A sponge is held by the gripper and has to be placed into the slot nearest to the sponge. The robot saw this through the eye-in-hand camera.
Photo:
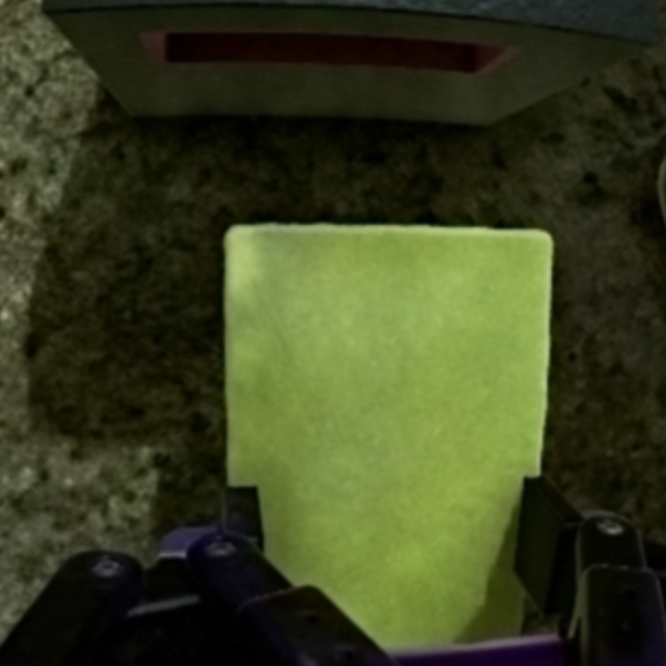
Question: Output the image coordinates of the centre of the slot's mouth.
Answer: (329, 49)
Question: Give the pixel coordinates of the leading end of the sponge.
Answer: (386, 225)
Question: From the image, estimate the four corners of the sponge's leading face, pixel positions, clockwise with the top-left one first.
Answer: (226, 223), (553, 229), (516, 230), (227, 226)
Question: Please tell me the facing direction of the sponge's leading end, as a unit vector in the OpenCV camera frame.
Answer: [-0.01, -0.98, -0.18]
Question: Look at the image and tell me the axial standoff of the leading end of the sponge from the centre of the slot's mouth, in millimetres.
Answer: 37 mm
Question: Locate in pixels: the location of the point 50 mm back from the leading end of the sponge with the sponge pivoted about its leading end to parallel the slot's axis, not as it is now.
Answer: (379, 456)
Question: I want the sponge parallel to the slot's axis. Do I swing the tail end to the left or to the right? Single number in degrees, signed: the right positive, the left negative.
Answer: -1
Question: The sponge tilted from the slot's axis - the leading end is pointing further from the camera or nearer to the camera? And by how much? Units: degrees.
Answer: 0 deg
